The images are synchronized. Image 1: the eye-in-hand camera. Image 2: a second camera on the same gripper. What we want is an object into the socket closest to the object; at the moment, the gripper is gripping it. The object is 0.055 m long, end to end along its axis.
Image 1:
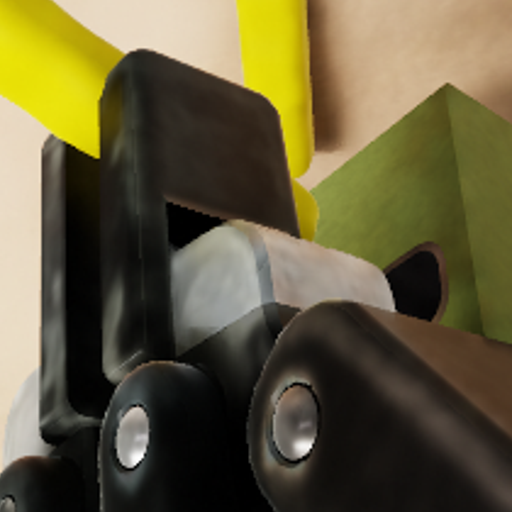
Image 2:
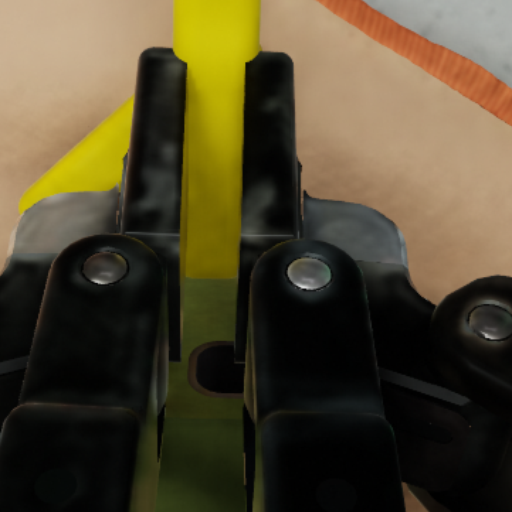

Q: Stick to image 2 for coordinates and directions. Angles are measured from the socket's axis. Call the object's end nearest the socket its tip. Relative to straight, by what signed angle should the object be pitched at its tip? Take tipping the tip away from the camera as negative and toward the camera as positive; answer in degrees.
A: -10.3°

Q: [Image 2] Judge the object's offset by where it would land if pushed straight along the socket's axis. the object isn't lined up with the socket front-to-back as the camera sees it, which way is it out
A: back, away from the camera

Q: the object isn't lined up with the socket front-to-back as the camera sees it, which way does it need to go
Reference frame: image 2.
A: forward, toward the camera

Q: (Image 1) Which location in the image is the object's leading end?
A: (299, 244)

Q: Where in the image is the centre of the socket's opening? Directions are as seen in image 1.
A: (405, 298)

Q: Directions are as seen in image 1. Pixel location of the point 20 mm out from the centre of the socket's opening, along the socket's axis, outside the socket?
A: (280, 232)

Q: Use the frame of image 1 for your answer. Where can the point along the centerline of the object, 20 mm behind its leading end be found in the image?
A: (172, 153)

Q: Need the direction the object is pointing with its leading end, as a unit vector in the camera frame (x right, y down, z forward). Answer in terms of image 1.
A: [0.77, 0.59, 0.24]

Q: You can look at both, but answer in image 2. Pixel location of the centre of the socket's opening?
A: (238, 368)

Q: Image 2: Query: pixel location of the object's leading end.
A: (210, 273)

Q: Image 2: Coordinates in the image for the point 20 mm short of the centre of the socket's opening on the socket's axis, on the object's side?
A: (242, 251)

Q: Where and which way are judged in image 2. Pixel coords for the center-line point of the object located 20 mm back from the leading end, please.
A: (213, 137)

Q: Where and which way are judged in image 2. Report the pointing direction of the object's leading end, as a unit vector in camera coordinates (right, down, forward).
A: [-0.04, 0.95, 0.32]

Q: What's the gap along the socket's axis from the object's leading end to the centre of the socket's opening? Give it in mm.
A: 13.6 mm

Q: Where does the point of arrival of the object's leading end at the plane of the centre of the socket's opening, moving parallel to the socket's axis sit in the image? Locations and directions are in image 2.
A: (208, 350)

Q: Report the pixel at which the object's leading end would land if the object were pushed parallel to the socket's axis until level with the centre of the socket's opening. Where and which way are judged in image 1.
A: (380, 286)

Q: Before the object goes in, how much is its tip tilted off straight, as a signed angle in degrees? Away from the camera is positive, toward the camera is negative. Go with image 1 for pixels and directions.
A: -7.4°

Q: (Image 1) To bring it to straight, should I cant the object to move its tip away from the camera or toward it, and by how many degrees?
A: Tip away from the camera, 7.4°

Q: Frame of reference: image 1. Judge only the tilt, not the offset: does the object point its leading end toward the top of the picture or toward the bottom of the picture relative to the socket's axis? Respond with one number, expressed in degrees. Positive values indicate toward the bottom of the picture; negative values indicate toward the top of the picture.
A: 7.2

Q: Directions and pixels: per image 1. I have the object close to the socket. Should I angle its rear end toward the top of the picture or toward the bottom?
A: Bottom
